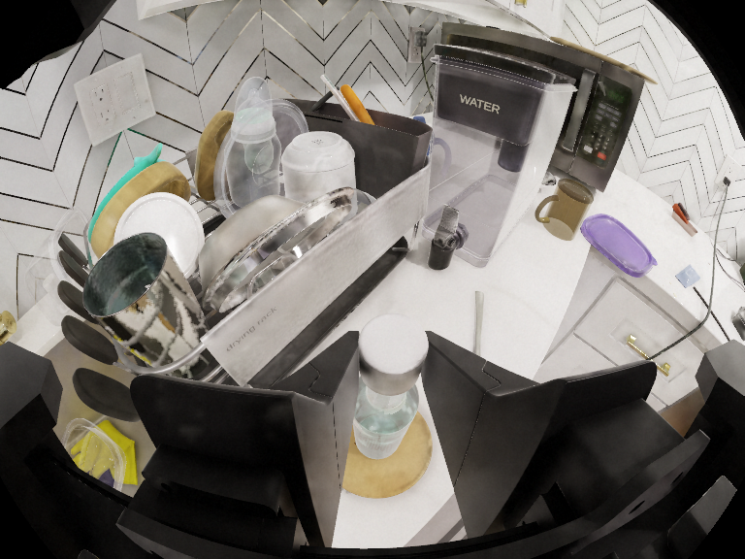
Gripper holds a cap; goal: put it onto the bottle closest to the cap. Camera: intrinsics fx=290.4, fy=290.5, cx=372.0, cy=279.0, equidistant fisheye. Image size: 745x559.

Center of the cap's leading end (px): (389, 367)
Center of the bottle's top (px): (388, 378)
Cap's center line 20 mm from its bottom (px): (393, 342)
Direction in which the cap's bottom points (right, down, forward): [-0.01, 0.66, 0.75]
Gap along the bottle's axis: 17 mm
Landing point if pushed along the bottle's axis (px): (386, 384)
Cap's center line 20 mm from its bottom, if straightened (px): (394, 341)

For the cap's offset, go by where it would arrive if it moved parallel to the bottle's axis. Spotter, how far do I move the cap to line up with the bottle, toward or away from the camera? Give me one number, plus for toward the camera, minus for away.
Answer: -3 mm

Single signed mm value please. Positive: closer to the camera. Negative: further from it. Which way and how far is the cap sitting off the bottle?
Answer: 3

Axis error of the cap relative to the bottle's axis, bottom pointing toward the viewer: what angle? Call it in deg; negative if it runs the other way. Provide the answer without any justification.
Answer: -1
